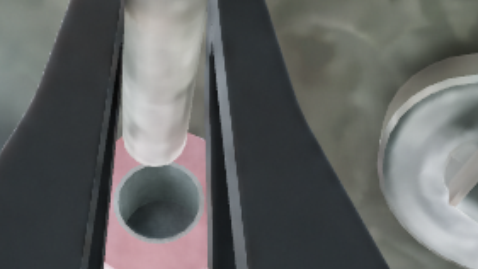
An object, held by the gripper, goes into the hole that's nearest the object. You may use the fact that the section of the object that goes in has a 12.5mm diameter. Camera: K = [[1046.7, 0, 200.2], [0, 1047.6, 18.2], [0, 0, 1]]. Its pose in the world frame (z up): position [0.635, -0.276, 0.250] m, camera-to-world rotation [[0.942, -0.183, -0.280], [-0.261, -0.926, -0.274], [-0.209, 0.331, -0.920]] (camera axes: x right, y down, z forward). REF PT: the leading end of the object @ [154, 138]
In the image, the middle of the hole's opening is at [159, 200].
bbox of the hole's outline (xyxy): [118, 164, 199, 238]
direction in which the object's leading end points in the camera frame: [-0.07, 0.43, 0.90]

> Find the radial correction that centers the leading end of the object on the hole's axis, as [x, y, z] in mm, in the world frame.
[0.0, 0.2, -0.2]
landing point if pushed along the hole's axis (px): [159, 202]
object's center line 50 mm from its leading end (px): [162, 32]

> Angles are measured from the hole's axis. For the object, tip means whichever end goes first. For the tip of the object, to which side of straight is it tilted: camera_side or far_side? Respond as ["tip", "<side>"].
["tip", "far_side"]

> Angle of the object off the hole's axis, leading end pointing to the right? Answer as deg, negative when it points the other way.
-3

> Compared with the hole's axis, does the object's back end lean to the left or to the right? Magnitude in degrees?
right, 3 deg
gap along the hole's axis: 29 mm

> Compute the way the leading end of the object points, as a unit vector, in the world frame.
[-0.39, -0.63, -0.67]
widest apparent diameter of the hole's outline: 81 px
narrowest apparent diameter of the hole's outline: 74 px
